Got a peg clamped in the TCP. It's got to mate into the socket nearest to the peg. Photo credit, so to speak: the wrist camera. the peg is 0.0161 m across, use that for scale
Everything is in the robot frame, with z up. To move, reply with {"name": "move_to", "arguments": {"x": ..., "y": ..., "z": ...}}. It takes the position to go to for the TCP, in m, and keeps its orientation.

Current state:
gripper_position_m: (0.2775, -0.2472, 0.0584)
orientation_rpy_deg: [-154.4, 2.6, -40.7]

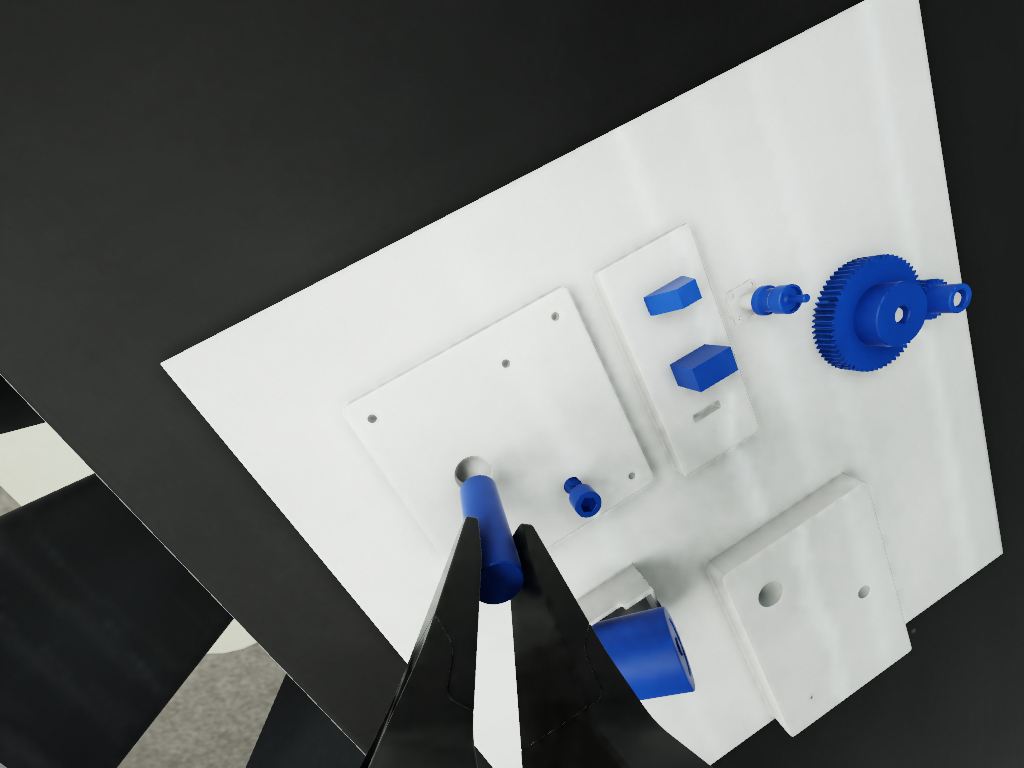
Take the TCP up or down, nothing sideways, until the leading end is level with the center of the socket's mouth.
{"name": "move_to", "arguments": {"x": 0.2775, "y": -0.2472, "z": 0.0461}}
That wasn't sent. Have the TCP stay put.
{"name": "move_to", "arguments": {"x": 0.2775, "y": -0.2472, "z": 0.0584}}
